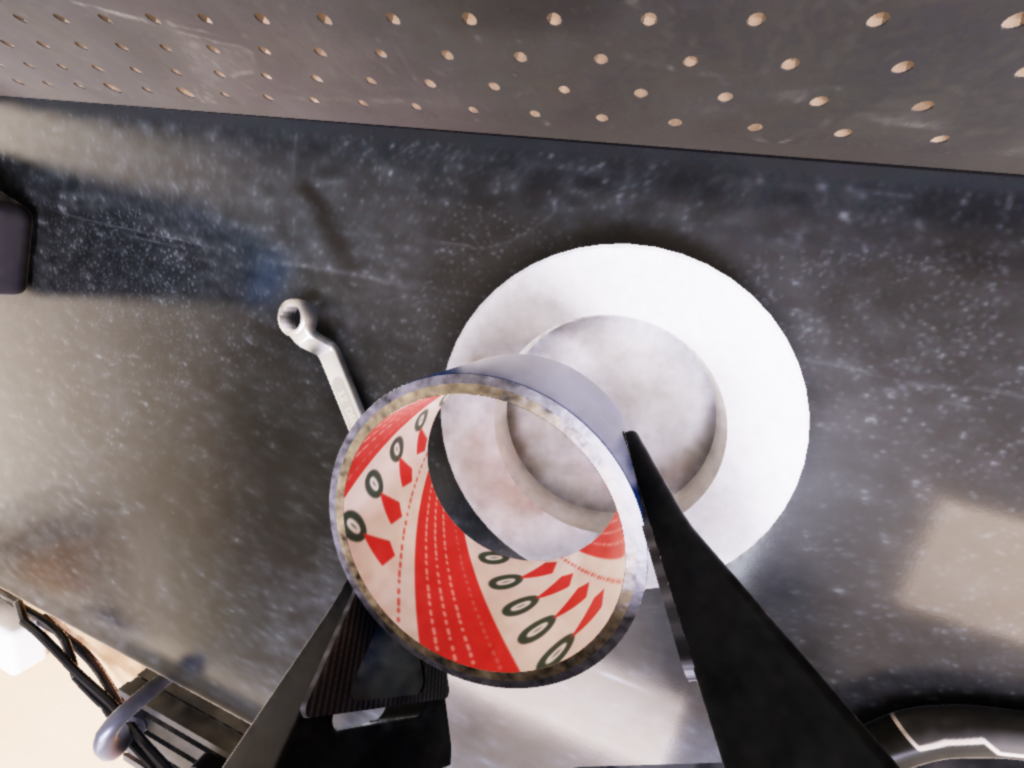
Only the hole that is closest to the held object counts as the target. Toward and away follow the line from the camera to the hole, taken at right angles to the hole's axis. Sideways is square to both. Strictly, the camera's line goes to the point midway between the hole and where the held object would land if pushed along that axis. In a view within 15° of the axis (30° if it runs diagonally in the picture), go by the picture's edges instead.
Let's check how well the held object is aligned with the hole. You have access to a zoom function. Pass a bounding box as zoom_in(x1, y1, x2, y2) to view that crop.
zoom_in(270, 70, 880, 680)
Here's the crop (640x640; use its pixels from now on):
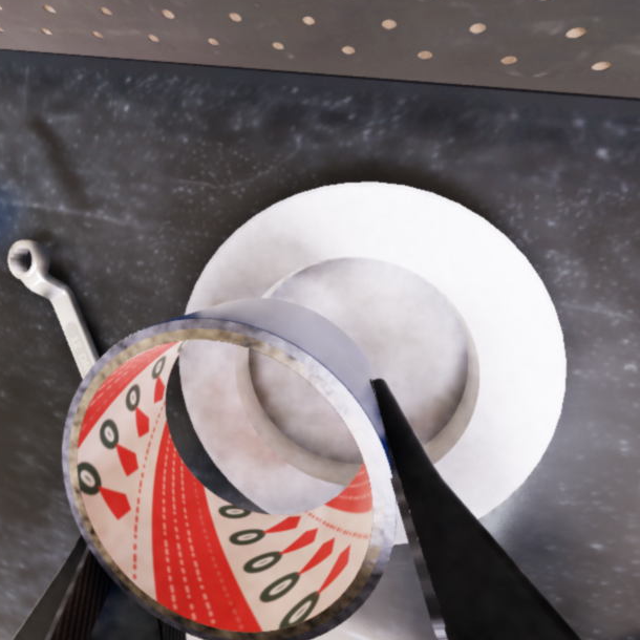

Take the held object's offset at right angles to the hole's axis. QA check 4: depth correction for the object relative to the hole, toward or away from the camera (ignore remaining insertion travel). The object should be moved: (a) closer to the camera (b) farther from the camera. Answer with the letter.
a

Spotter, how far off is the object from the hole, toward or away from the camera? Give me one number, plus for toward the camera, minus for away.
-22.8 mm

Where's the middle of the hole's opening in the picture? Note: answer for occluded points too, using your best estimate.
(347, 377)

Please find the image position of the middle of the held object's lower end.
(261, 417)

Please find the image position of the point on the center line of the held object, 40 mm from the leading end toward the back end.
(221, 475)

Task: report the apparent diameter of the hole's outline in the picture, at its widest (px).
245 px

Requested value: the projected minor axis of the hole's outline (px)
228 px

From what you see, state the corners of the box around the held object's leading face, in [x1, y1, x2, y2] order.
[153, 297, 387, 527]

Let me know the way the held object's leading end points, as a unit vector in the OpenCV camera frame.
[0.27, -0.17, 0.95]

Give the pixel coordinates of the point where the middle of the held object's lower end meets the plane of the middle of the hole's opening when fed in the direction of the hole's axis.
(270, 403)

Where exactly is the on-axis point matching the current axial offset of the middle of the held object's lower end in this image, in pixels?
(345, 389)
